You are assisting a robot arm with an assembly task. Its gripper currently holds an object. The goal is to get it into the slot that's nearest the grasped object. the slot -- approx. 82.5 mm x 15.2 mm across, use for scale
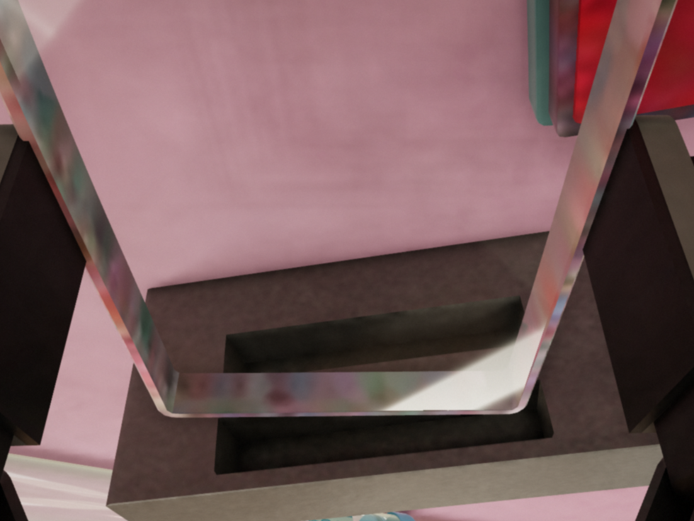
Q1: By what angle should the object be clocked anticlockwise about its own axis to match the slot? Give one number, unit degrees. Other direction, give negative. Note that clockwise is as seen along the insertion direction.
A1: 1
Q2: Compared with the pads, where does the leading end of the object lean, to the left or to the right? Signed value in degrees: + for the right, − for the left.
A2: -2
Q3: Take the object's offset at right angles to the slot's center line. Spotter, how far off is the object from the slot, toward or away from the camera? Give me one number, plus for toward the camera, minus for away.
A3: +1.8 mm
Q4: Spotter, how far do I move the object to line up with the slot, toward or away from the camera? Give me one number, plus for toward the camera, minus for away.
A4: -1.8 mm
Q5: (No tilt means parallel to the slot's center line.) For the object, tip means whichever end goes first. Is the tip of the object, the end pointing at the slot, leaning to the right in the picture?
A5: No
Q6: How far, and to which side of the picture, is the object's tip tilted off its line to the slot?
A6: 12° to the left
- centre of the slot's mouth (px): [377, 427]
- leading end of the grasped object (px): [343, 397]
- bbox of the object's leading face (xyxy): [161, 376, 521, 419]
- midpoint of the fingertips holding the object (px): [333, 154]
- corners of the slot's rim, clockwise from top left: [218, 418], [540, 379], [554, 437], [212, 475]
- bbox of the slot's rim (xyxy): [212, 379, 554, 475]
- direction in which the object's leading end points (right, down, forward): [-0.03, 0.66, 0.75]
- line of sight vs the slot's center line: 26°
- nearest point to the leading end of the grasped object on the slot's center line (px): [361, 382]
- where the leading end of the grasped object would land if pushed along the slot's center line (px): [361, 440]
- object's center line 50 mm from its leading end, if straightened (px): [281, 250]
